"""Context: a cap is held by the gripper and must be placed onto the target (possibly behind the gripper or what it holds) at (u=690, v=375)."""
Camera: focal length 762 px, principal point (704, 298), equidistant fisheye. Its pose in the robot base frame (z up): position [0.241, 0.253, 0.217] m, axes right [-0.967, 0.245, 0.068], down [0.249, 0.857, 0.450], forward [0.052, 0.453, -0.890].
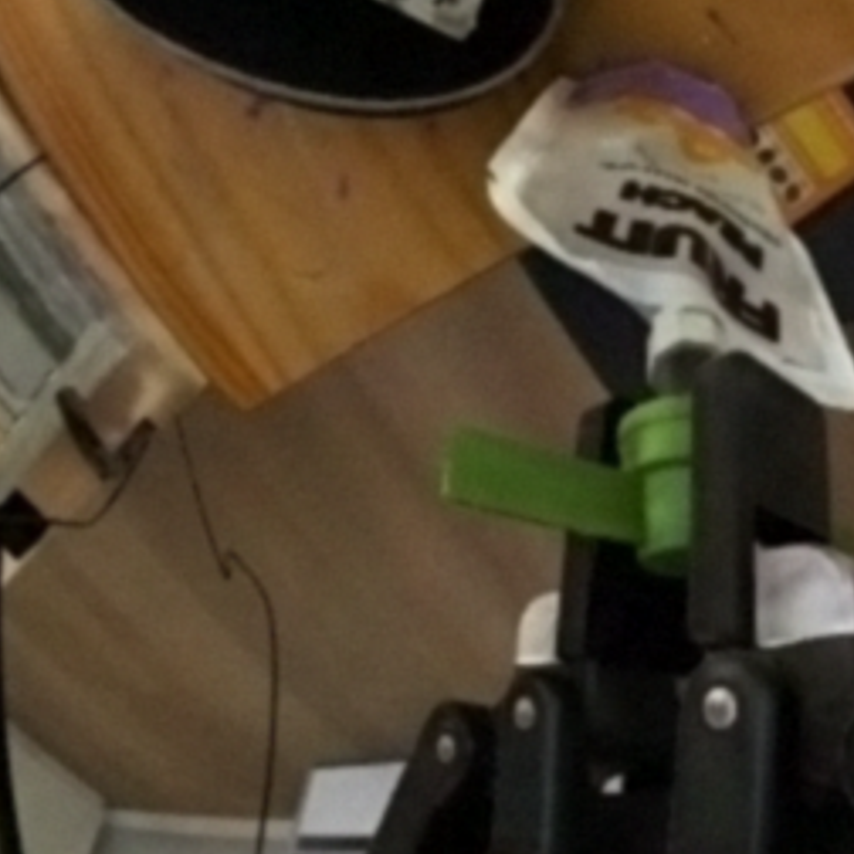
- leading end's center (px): (683, 427)
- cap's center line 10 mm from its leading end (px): (686, 493)
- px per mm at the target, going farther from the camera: 5.7
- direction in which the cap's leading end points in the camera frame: [-0.06, -0.78, 0.62]
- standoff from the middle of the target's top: 9.2 mm
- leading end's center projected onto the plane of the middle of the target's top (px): (680, 390)
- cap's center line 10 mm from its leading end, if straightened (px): (686, 473)
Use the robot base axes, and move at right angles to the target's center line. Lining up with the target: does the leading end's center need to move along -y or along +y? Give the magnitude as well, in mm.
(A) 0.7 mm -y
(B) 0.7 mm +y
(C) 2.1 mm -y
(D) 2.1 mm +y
C
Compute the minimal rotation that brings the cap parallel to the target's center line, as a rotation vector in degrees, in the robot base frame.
[24, -6, 0]
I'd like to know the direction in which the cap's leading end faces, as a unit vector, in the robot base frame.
[-0.10, -0.41, -0.91]
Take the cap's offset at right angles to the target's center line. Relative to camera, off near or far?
Far
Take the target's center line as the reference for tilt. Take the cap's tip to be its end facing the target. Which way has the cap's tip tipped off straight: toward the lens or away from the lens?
Toward the lens, by 25°.
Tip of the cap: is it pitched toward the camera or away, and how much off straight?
Toward, 25°
